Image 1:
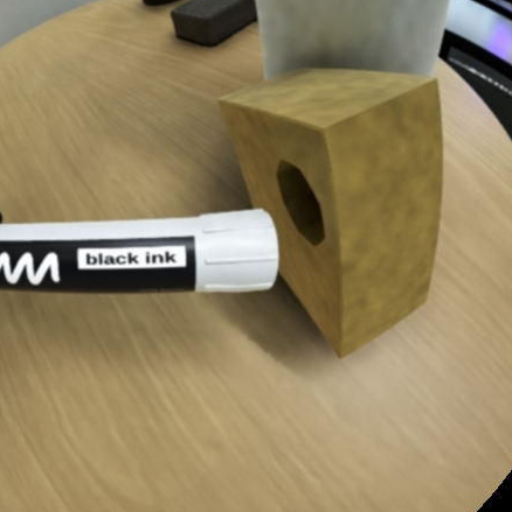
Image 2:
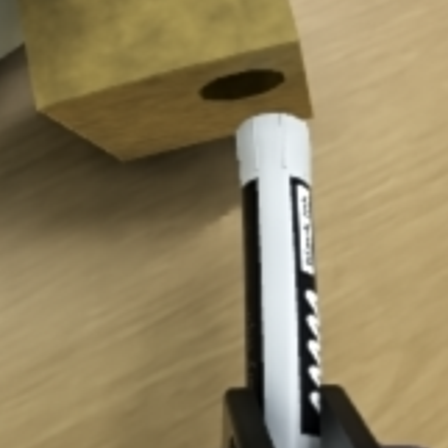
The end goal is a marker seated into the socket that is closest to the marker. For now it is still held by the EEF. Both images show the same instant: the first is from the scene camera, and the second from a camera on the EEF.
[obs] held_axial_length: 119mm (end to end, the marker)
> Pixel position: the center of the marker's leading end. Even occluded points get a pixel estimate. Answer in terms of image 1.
(265, 250)

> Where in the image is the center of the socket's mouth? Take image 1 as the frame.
(299, 203)

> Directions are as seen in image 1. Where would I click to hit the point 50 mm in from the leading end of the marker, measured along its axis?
(59, 257)

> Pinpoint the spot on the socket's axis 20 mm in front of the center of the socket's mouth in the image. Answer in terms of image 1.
(228, 236)

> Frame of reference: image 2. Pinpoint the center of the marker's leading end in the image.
(272, 132)

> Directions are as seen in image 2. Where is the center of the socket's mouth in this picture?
(241, 85)

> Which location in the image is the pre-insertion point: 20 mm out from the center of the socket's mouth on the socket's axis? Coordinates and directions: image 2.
(258, 157)

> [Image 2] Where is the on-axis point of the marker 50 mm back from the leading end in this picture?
(280, 310)

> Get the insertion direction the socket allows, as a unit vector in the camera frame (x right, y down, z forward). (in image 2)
[-0.19, -0.98, -0.04]

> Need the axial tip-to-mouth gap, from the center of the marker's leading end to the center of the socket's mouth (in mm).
13 mm

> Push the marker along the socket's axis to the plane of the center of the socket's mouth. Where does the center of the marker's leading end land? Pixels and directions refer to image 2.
(261, 87)

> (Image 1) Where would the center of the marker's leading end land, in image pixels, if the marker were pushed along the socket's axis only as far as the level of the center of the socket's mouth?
(311, 227)

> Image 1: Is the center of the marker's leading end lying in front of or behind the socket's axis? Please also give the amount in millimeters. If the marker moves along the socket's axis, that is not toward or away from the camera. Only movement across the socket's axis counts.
In front, 1 mm

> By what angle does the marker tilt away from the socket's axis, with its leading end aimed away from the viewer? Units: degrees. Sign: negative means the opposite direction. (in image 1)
6

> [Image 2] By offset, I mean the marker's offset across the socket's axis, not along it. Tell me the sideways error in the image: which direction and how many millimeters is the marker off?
Right, 5 mm
